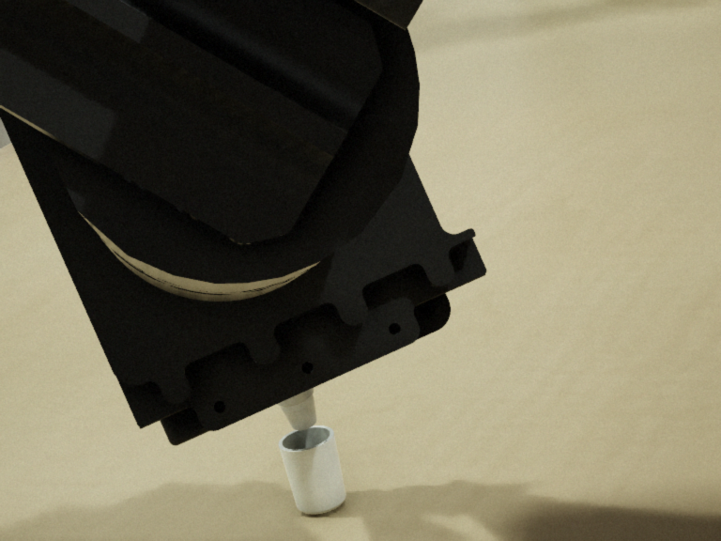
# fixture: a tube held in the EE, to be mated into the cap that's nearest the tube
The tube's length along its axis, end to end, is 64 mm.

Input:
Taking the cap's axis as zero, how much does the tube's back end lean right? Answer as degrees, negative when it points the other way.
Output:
-5
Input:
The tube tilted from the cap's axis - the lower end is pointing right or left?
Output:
Right
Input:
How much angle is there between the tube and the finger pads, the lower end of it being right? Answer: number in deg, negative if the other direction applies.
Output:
-3
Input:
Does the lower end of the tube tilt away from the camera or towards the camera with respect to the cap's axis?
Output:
Away
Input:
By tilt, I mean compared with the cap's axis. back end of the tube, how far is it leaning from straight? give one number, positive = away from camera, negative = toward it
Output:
-3°
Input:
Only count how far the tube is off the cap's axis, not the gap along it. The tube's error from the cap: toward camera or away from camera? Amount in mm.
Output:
Away from camera, 1 mm.
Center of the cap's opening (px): [306, 438]
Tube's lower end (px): [305, 425]
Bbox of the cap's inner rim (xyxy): [282, 427, 329, 449]
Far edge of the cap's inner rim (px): [303, 429]
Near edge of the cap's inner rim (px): [308, 447]
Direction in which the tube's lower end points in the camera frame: [0.28, 0.89, 0.37]
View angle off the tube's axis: 64°
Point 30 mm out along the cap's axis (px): [281, 334]
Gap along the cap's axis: 3 mm
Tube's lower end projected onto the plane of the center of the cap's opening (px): [307, 435]
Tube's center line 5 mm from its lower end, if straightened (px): [301, 408]
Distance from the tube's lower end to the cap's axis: 2 mm
